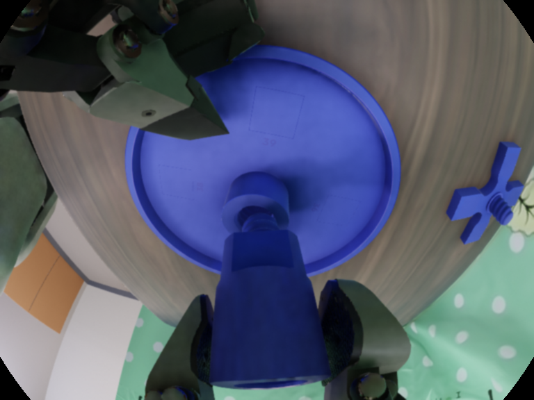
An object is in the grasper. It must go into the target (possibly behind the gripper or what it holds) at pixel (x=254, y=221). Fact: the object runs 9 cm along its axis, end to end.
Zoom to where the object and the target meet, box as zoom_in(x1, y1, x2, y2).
zoom_in(150, 180, 350, 380)
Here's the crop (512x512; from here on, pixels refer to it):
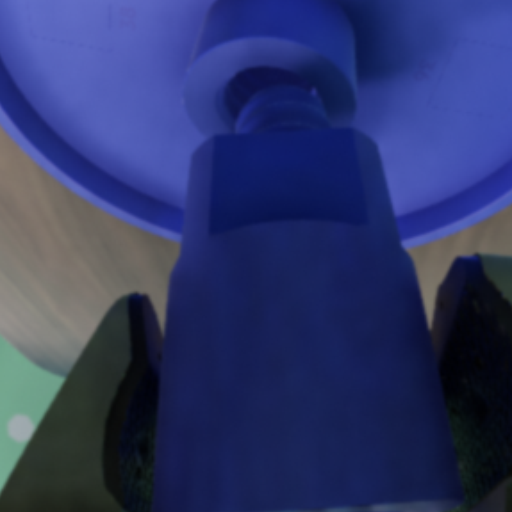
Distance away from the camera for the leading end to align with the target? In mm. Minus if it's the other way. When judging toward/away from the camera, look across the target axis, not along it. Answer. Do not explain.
3
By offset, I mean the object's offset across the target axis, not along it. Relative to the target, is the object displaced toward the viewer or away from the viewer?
Toward the viewer
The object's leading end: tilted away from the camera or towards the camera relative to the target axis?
Away
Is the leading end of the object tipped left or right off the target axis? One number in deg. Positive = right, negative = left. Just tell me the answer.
-6
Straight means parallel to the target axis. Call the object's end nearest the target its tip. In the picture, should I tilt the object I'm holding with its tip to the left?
No
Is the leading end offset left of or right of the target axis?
Right
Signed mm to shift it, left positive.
3 mm
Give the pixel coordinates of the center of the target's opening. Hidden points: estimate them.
(268, 106)
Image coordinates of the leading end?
(282, 110)
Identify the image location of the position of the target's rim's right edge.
(321, 112)
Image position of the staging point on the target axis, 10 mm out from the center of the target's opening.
(264, 135)
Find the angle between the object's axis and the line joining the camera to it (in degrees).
41°
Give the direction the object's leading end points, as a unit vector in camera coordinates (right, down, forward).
[-0.06, -0.57, 0.82]
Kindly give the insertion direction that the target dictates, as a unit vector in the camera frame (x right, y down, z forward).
[0.05, -0.62, 0.78]
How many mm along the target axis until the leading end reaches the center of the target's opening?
4 mm
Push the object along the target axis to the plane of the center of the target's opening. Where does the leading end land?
(283, 99)
